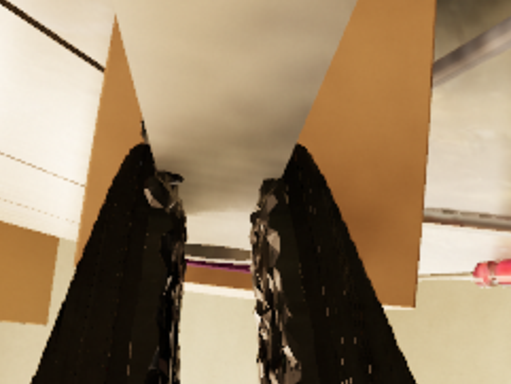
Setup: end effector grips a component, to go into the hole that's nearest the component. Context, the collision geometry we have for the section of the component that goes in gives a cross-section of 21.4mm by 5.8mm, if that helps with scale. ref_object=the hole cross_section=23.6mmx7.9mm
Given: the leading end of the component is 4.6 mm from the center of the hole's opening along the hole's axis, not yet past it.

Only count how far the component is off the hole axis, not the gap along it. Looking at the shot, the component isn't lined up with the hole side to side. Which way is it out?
Left
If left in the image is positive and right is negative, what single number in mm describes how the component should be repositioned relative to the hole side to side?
-6.4 mm
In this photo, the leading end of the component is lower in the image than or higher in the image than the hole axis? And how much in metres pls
higher, 0.0001 m
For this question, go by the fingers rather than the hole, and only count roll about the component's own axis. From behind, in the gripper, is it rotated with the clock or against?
with
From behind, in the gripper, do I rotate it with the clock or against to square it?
against
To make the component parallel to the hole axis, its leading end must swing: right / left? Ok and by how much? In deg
0°
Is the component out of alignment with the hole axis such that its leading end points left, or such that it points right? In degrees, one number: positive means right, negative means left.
0
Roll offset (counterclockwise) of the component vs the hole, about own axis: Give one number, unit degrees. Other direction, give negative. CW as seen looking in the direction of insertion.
2
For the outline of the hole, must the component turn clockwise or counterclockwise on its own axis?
clockwise
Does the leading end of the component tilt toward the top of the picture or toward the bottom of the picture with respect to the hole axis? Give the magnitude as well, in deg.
down, 3°
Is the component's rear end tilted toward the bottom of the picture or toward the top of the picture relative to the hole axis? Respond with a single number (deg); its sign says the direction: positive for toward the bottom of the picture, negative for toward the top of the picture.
-3
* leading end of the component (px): (213, 243)
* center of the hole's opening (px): (253, 247)
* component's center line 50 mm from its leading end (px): (220, 167)
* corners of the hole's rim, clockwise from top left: (184, 213), (327, 231), (322, 279), (177, 261)
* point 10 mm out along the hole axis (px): (256, 241)
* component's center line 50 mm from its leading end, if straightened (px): (215, 194)
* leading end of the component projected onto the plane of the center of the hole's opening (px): (213, 246)
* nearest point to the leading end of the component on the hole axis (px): (254, 244)
